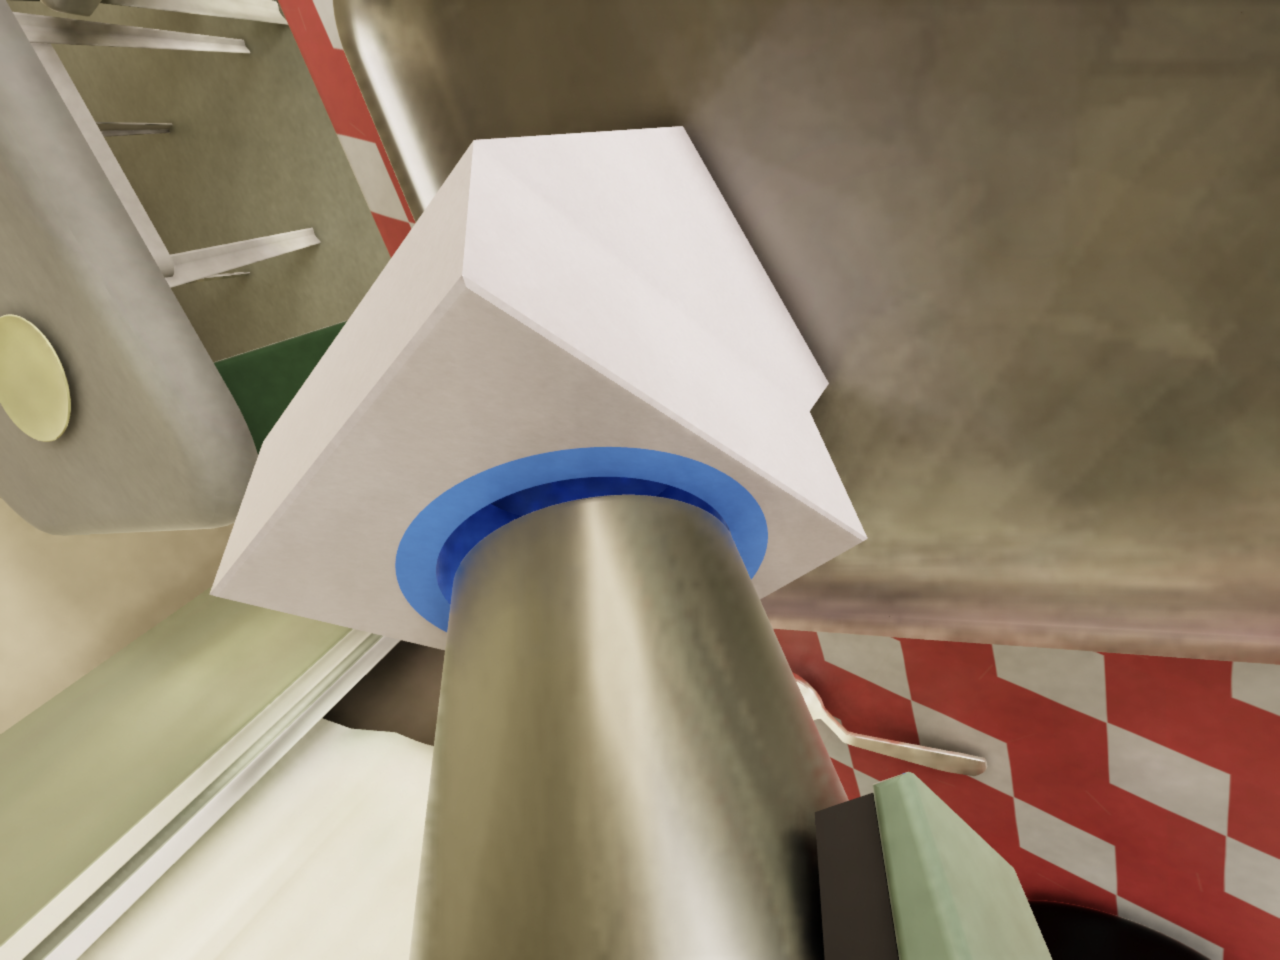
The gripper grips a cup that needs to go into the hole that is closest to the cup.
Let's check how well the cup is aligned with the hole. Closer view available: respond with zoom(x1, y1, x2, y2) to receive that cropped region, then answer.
zoom(150, 170, 940, 960)
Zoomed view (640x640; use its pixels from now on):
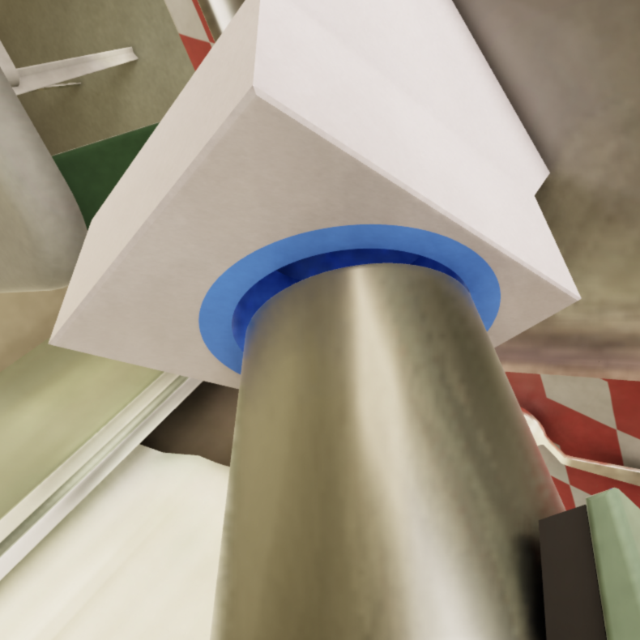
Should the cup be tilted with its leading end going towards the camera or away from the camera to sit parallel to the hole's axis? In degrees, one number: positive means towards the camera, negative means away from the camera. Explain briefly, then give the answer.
Leading end at x=363, y=331
50 mm back along its center line: x=401, y=574
If it were straight, that would be at x=390, y=575
The difference has a component of 1.8 px away from the camera
At about 0.87 px/mm, that's 1.8 / 0.87 = 2.1 mm
Its back end leans asin(2.1 / 50) = 2° that way, so its leading end points towards the camera
Answer: -2
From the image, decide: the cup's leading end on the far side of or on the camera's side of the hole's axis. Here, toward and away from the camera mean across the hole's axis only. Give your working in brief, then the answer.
Leading end at x=363, y=331, hole at x=355, y=326
Gap along the axis ≈ 7.8 mm
Pushed straight in, it lands at x=360, y=304
Its miss has a component of 21.7 px towards the camera
Scale that way ≈ 2.15 px/mm
Offset = 21.7 / 2.15 = 10.1 mm
Answer: camera's side
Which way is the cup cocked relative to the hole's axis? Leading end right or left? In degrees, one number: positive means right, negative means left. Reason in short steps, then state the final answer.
Leading end at x=363, y=331
50 mm back along its center line: x=401, y=574
If it were straight, that would be at x=390, y=575
The difference has a component of 11.3 px right
At about 5.66 px/mm, that's 11.3 / 5.66 = 2.0 mm
Its back end leans asin(2.0 / 50) = 2° that way, so its leading end points left
Answer: -2
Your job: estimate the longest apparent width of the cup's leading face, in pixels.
231
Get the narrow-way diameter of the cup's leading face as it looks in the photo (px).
115
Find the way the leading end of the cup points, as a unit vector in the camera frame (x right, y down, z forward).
[-0.18, -0.78, 0.60]
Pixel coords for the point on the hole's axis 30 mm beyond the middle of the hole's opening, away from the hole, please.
x=367, y=439
